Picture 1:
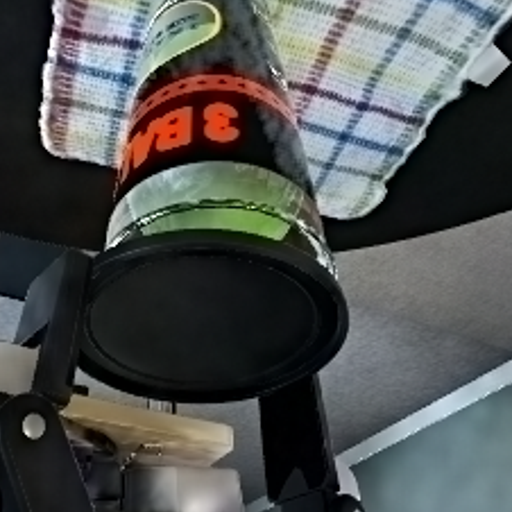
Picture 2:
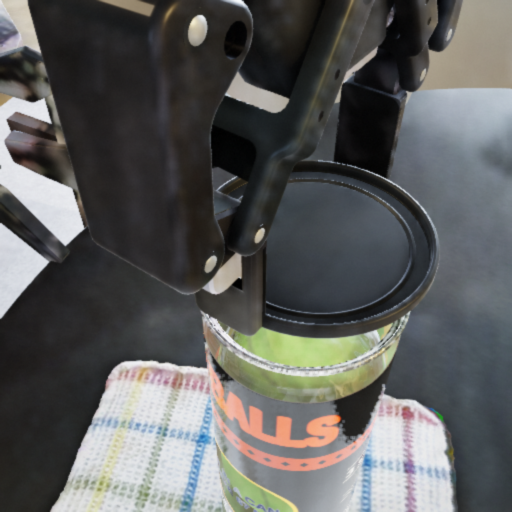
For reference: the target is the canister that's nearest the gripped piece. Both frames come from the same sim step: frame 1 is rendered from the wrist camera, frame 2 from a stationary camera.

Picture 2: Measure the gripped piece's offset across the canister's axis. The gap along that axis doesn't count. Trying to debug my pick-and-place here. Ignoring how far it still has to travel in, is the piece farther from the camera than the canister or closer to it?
Farther
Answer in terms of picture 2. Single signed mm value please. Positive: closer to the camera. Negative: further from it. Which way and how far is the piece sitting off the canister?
-5
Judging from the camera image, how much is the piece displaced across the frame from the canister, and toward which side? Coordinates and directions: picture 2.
2 mm toward the right
